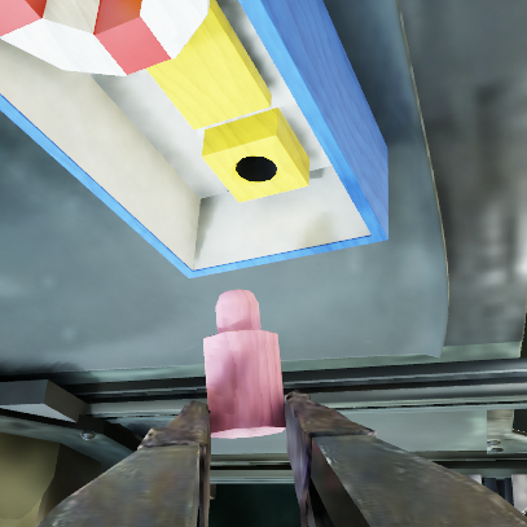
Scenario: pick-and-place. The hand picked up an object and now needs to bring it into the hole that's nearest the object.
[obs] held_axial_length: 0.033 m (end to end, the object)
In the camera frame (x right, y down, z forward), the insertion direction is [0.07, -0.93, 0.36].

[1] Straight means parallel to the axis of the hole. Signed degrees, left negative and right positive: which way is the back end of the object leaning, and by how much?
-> +9°
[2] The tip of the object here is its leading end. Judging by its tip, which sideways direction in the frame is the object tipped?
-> Left
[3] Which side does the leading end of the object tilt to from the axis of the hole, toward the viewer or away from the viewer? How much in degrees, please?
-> 9° toward
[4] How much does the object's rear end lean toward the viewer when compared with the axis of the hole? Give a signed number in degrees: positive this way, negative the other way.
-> -9
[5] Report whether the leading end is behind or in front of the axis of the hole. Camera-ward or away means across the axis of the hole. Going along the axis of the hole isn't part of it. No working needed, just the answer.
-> In front
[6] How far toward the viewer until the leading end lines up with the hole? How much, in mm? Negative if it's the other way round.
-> -7.9
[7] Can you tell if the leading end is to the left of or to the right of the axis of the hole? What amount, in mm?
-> 2.6 mm left
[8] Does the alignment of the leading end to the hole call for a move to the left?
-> No
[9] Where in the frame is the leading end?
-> [236, 294]
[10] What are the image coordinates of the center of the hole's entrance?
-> [256, 172]
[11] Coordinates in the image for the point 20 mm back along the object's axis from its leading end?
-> [243, 377]
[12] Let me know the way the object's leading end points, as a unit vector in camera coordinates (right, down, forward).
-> [-0.08, -0.98, 0.21]
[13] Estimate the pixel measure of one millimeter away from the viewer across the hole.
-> 2.4
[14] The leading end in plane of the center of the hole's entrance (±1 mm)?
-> No
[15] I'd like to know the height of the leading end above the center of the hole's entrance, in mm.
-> 41.6
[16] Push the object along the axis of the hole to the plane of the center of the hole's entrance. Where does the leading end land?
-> [247, 151]
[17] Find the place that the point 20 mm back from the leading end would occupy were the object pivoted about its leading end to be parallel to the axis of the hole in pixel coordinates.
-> [229, 373]
